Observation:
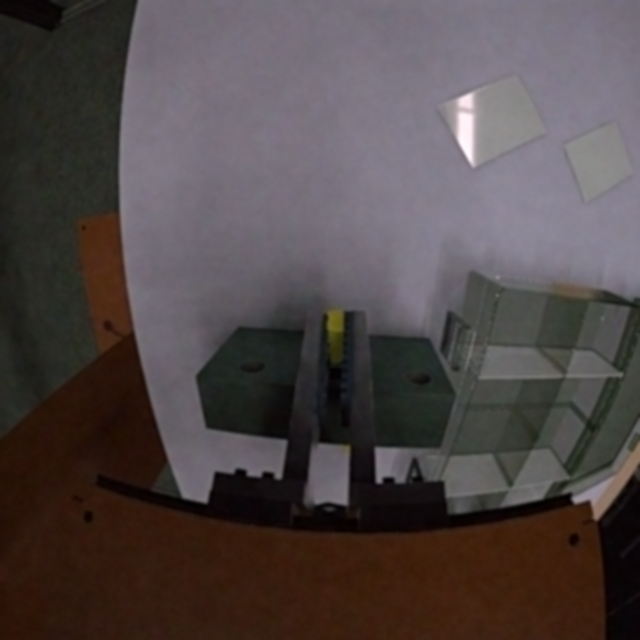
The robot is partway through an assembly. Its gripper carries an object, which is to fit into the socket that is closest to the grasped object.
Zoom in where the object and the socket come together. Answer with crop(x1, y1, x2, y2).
crop(280, 280, 390, 390)
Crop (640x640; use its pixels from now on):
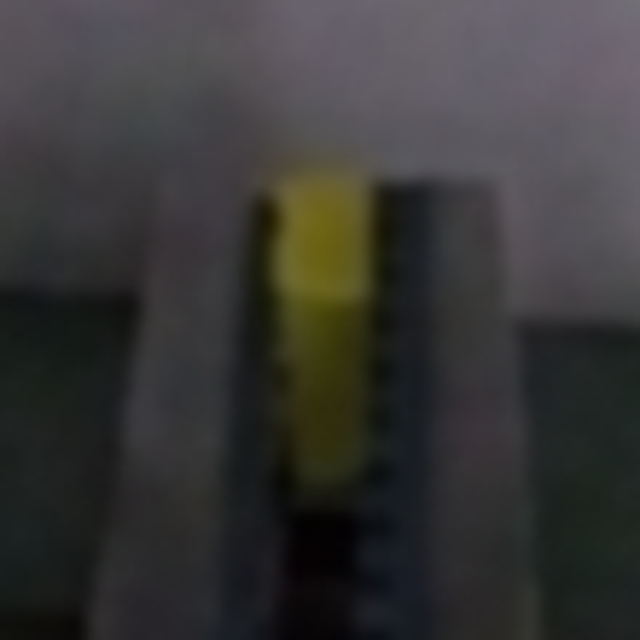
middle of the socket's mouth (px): [318, 542]
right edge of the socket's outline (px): [396, 546]
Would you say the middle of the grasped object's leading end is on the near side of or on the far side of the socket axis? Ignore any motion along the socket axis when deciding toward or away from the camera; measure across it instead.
far side
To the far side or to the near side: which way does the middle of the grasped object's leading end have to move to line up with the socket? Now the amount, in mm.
near side, 3.9 mm
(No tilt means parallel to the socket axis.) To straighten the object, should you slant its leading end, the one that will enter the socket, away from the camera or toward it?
toward
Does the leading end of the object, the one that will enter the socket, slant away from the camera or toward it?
away
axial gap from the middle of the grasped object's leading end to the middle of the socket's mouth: 6.2 mm
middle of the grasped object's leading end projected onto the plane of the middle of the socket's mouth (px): [318, 518]
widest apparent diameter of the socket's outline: 155 px
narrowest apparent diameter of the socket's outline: 78 px
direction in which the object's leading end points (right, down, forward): [0.00, 0.71, 0.70]
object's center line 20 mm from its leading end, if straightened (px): [331, 213]
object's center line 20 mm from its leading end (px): [331, 274]
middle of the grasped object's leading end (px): [321, 450]
